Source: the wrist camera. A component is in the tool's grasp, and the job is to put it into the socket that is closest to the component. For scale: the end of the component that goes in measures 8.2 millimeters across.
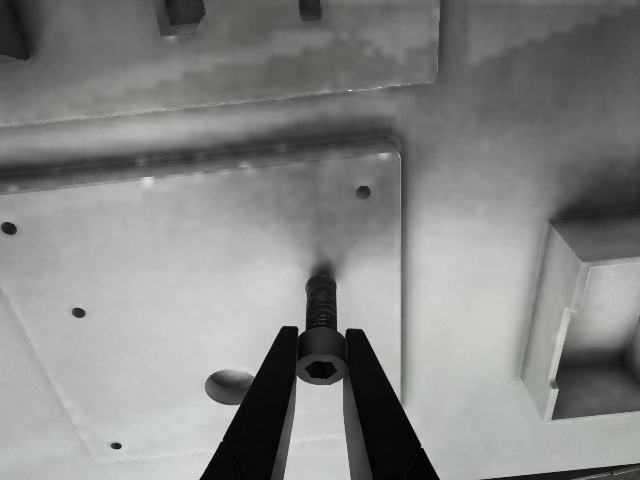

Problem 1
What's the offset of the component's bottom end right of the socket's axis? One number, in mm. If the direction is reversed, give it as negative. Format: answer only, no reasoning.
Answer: 0.2
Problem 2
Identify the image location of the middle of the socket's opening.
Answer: (321, 287)
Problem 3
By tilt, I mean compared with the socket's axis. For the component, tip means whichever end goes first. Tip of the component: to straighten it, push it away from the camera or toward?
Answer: Away
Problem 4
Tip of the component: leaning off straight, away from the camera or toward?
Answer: Toward
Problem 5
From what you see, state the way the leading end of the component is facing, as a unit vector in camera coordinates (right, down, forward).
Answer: [0.01, -0.64, 0.77]
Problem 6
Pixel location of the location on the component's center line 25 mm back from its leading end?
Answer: (321, 358)
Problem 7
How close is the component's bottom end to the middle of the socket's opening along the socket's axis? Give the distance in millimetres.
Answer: 1.8 mm
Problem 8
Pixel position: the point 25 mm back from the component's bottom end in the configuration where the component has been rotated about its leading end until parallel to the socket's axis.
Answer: (327, 350)
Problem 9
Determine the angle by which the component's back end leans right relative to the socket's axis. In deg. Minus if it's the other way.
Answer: -4
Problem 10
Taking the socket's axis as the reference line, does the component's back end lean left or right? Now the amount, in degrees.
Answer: left, 4°
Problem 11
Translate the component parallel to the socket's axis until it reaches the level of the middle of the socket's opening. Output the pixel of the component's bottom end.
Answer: (321, 282)
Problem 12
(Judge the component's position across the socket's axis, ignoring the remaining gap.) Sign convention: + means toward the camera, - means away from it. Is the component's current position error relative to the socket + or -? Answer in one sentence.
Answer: The error is +.
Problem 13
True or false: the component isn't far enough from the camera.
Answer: True
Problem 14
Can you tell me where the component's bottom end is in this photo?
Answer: (321, 286)
